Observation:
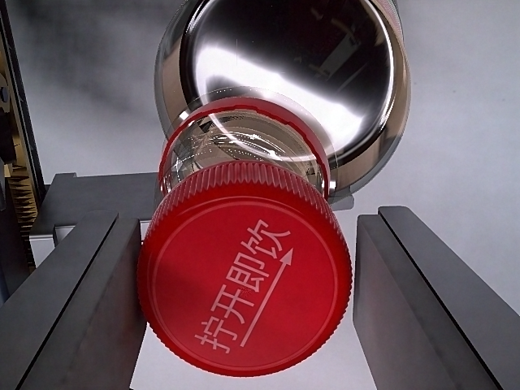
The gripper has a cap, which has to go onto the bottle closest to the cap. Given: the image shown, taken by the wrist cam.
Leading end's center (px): (244, 252)
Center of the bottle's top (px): (228, 220)
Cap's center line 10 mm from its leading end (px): (245, 281)
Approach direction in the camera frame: [0.16, -0.47, 0.87]
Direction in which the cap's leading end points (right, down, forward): [-0.04, -0.30, 0.95]
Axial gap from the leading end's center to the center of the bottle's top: 4 mm
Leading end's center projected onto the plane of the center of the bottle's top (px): (249, 237)
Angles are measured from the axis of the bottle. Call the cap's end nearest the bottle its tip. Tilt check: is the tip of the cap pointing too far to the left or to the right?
left
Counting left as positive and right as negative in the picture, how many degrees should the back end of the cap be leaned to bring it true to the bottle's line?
7°
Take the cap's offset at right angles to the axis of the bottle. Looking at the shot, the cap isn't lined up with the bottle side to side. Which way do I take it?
Left
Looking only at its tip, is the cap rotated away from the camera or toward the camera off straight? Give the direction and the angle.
Away from the camera, 14°
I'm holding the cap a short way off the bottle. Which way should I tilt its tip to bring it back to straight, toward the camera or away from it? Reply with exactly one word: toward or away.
toward
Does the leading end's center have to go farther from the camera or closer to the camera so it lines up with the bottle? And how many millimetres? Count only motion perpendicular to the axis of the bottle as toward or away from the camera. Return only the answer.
2 mm closer
